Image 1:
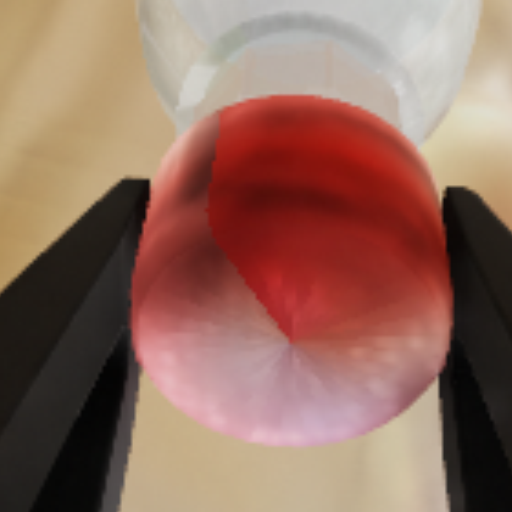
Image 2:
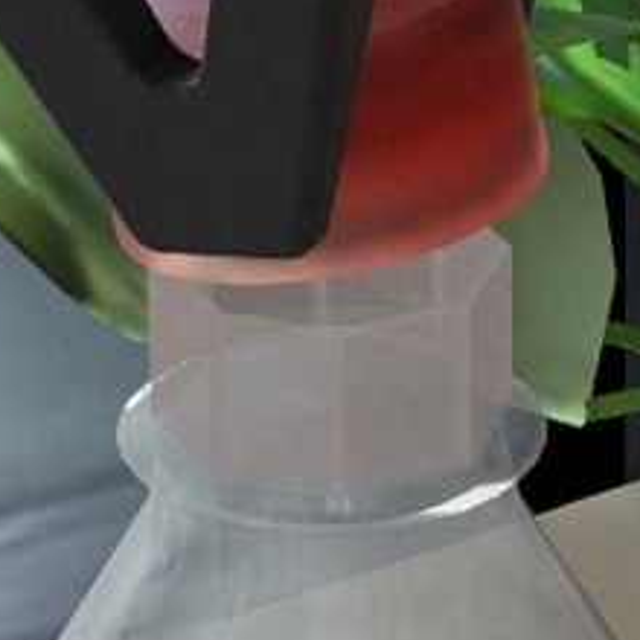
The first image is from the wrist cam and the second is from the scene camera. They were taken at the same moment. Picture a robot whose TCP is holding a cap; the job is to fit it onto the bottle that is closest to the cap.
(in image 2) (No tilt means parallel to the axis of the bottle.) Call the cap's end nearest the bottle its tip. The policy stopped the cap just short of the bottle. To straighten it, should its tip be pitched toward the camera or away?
Its tip should be pitched away from the camera.

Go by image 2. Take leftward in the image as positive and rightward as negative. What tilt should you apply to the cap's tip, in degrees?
9°

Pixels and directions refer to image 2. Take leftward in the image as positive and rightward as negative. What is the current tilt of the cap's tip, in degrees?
-9°

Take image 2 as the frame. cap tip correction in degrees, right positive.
-9
